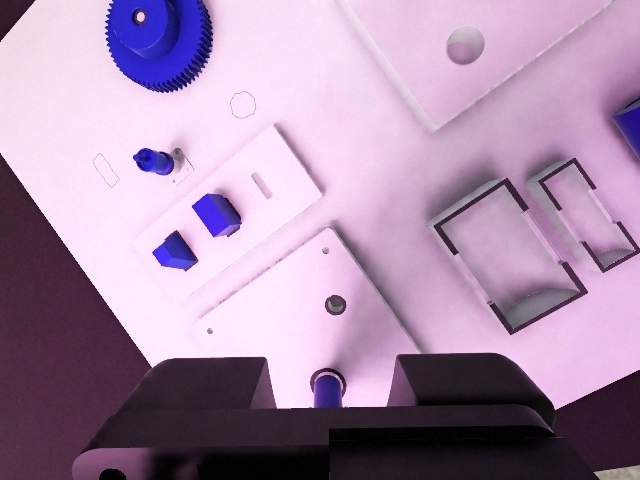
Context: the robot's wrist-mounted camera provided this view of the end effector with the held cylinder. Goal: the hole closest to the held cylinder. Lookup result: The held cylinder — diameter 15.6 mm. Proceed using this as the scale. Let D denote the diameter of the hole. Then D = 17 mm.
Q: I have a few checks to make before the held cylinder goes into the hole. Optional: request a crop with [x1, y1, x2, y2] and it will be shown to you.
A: [280, 340, 380, 440]
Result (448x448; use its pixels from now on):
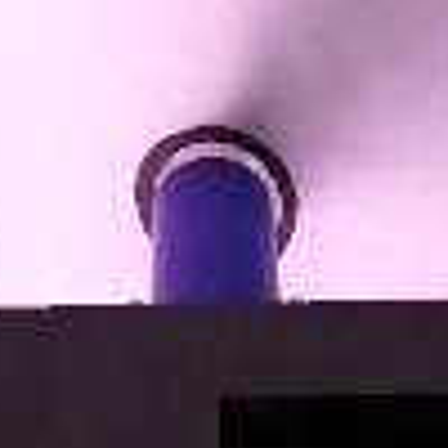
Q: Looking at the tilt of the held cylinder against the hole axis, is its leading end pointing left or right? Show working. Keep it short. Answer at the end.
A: Leading end at [212, 208]
10 mm back along its center line: [214, 263]
If it were straight, that would be at [202, 258]
The difference has a component of 12.8 px right
At about 8.26 px/mm, that's 12.8 / 8.26 = 1.5 mm
Its back end leans asin(1.5 / 10) = 9° that way, so its leading end points left
Answer: Left
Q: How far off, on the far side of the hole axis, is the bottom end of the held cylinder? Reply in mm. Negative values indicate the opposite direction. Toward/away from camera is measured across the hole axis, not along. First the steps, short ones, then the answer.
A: Leading end at [212, 208], hole at [216, 203]
Gap along the axis ≈ 4.1 mm
Pushed straight in, it lands at [216, 190]
Its miss has a component of 12.9 px to the near side
Scale that way ≈ 6.94 px/mm
Offset = 12.9 / 6.94 = 1.9 mm
Answer: -1.9
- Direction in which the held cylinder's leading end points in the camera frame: [0.00, -0.16, 0.99]
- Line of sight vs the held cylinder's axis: 36°
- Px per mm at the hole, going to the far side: 6.9
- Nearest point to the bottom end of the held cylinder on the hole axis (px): [212, 222]
